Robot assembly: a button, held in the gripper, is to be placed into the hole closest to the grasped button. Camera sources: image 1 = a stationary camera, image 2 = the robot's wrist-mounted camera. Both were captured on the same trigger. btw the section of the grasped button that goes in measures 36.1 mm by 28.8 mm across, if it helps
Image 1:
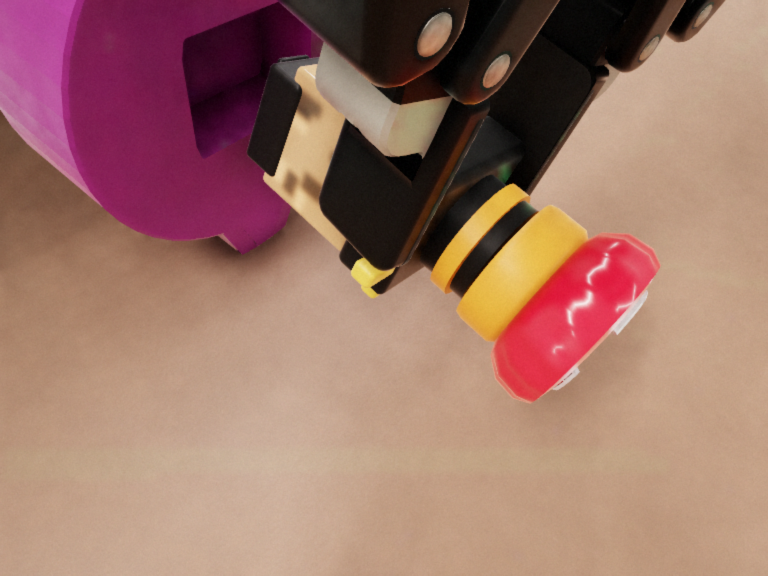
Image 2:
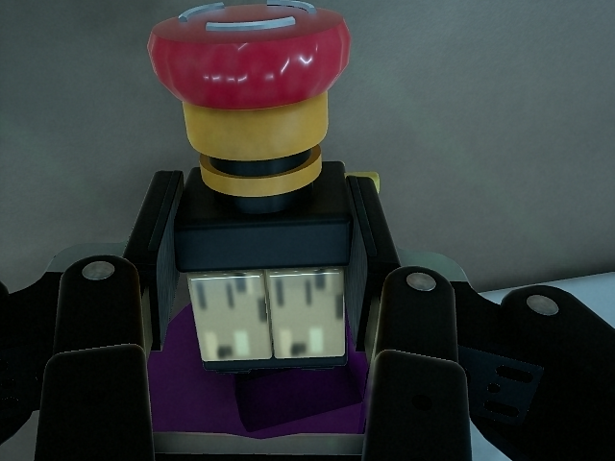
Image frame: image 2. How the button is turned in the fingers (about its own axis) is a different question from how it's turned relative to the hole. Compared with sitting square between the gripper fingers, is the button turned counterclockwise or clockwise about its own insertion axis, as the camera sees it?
Clockwise
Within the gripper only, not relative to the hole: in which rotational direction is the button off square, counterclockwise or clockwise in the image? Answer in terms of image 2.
Clockwise
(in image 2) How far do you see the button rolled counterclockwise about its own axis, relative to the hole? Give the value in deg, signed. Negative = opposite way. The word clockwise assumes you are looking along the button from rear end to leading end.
-15
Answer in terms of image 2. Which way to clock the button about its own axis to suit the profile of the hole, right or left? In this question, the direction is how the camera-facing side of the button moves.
Right
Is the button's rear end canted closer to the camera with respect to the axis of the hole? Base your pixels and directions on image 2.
No
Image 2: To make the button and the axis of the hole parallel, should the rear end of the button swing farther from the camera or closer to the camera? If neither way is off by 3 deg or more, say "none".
Closer
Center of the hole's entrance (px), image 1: [254, 76]
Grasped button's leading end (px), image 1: [309, 95]
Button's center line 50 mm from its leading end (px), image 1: [471, 232]
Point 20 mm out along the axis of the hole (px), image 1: [317, 115]
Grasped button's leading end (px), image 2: [277, 342]
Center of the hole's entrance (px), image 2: [298, 370]
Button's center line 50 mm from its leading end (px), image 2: [262, 171]
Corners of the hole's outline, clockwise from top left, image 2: [224, 346], [344, 317], [380, 397], [243, 434]
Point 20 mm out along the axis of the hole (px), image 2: [295, 322]
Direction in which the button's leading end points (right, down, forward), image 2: [0.04, 0.86, 0.51]
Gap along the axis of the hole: 12.9 mm
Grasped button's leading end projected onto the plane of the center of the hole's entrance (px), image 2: [280, 372]
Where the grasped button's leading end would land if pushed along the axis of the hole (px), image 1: [271, 71]
